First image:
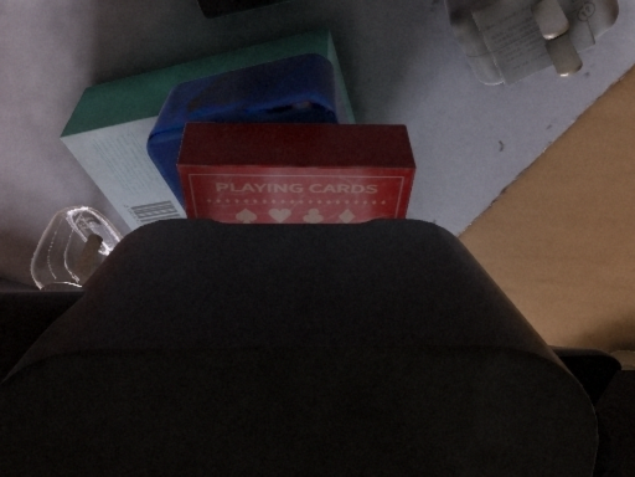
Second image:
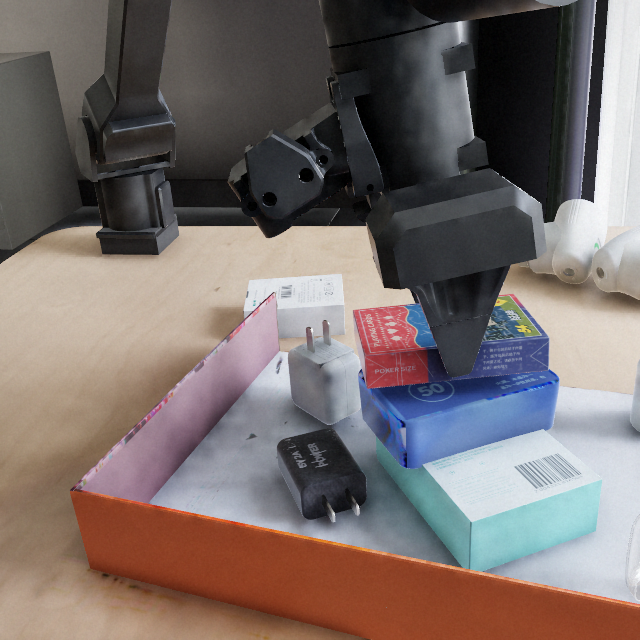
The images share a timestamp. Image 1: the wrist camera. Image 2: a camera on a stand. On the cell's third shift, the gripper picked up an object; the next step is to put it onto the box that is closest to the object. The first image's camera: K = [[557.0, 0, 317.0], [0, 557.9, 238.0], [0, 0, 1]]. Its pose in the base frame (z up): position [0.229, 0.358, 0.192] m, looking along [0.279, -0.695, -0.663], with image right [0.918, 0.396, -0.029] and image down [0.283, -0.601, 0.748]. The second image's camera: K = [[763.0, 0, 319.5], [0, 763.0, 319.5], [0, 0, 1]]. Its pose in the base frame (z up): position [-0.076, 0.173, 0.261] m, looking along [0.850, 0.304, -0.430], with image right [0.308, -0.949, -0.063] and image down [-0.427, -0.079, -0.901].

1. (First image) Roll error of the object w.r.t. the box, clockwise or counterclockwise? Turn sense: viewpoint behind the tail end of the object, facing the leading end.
clockwise
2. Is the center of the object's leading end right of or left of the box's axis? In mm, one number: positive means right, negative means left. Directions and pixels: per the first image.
5.9
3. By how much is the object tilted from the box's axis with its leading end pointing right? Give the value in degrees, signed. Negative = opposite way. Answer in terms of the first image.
-3
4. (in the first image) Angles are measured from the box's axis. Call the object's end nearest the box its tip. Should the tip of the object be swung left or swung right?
It should be swung right.
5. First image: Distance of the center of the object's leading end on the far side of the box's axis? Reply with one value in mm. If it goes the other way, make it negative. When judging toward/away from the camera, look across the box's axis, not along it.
-5.0
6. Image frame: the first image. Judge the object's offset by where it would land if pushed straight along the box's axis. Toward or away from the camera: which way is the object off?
Toward the camera
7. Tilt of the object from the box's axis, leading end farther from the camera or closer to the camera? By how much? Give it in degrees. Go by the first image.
farther, 1°
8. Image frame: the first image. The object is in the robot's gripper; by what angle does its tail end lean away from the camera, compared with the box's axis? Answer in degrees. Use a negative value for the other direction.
-1
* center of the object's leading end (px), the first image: (295, 234)
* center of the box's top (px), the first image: (279, 225)
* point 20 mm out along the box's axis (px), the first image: (274, 271)
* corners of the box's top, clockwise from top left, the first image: (134, 139), (329, 96), (388, 290), (245, 310)
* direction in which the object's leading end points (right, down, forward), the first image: [-0.03, -0.74, 0.67]
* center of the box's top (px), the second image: (456, 373)
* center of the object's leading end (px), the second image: (445, 354)
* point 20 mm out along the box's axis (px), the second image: (457, 338)
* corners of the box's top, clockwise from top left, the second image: (352, 368), (500, 331), (567, 379), (402, 424)
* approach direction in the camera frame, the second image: [0.06, 0.90, 0.43]
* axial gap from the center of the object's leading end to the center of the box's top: 8.2 mm
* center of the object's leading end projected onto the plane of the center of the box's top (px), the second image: (445, 368)
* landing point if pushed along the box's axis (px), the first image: (297, 216)
